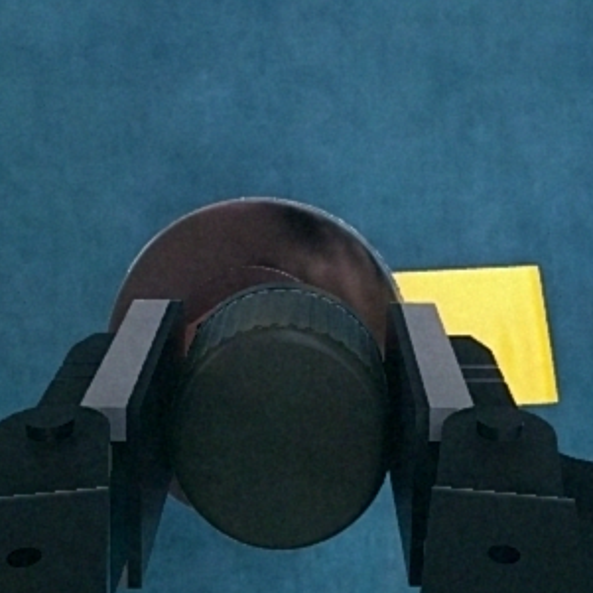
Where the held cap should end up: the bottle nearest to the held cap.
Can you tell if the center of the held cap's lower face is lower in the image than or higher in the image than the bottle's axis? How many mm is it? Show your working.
Leading end at [285, 384], bottle at [249, 366]
Gap along the axis ≈ 5.4 mm
Pushed straight on, it lands at [284, 382]
Its miss has a component of 16.1 px toward the bottom of the picture
Scale that way ≈ 6.87 px/mm
Offset = 16.1 / 6.87 = 2.3 mm
Answer: Lower, 2.3 mm
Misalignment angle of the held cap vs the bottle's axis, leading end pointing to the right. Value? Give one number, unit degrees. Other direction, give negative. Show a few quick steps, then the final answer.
Leading end at [285, 384]
10 mm back along its center line: [282, 412]
If it were straight, that would be at [285, 389]
The difference has a component of 1.8 px to the left
At about 7.4 px/mm, that's 1.8 / 7.4 = 0.2 mm
Its tail end leans asin(0.2 / 10) = 1° that way, so its leading end points to the right
Answer: 1
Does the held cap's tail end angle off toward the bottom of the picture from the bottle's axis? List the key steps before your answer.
Leading end at [285, 384]
10 mm back along its center line: [282, 412]
If it were straight, that would be at [285, 389]
The difference has a component of 22.9 px toward the bottom of the picture
At about 7.64 px/mm, that's 22.9 / 7.64 = 3.0 mm
Its tail end leans asin(3.0 / 10) = 17° that way, so its leading end points toward the top of the picture
Answer: Yes
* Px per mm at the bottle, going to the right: 6.7
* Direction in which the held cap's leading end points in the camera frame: [-0.05, -0.11, 0.99]
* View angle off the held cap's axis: 21 deg
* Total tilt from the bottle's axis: 17 deg
